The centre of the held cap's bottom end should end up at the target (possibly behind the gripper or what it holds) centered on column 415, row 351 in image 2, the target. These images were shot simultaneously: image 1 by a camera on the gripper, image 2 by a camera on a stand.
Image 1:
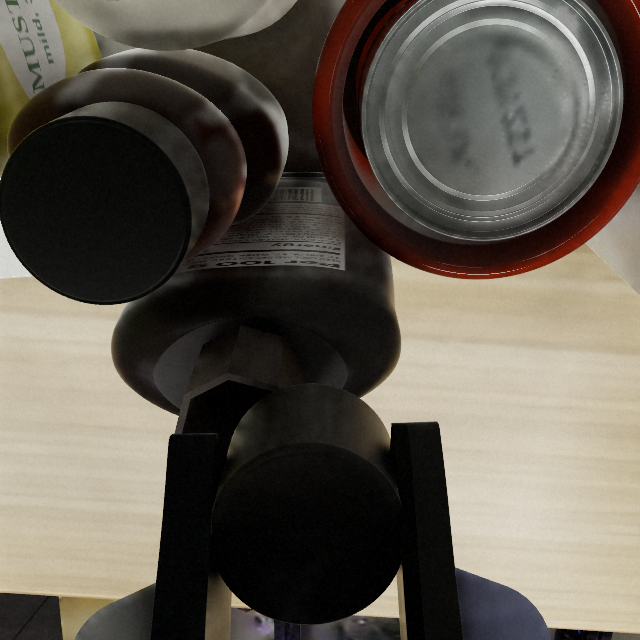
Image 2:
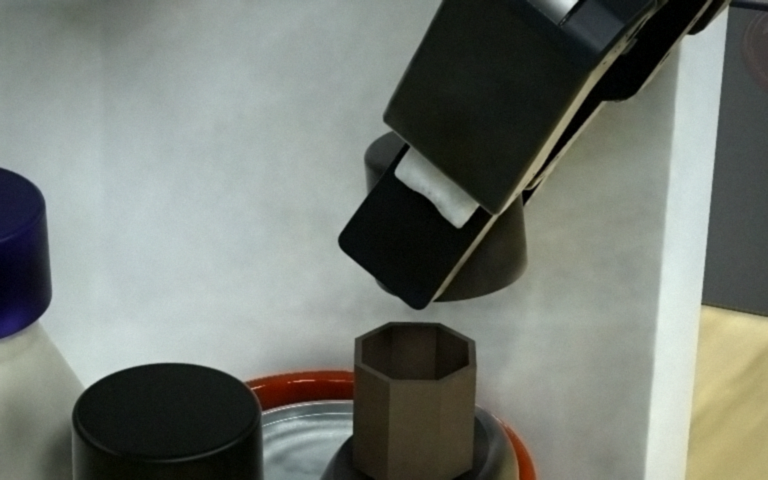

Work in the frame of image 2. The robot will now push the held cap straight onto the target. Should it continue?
No. Swing the held cap's back end 7.7 degrees right and 4.6 degrees to the near side, pivoting on its leading end. Move the held cap 6.6 mm left and 12.9 mm to the near side. Then guide it straight on.
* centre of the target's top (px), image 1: (238, 431)
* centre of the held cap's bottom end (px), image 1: (310, 463)
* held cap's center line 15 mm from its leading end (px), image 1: (309, 501)
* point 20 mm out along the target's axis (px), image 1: (224, 491)
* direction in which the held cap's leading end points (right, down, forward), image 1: [0.01, -0.23, 0.97]
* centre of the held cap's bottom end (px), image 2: (451, 270)
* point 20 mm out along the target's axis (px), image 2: (417, 260)
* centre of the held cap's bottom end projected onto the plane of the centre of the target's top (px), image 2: (449, 319)
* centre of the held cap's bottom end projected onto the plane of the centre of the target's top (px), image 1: (312, 431)
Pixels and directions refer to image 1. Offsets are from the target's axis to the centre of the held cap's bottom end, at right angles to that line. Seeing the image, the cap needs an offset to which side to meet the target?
The left
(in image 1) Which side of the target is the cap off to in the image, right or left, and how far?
Right, 14.3 mm
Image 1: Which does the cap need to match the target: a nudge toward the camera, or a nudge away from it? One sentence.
It needs a nudge away from the camera.
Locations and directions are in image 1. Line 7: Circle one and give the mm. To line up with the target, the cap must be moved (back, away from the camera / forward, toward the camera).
Back, away from the camera, 2.1 mm
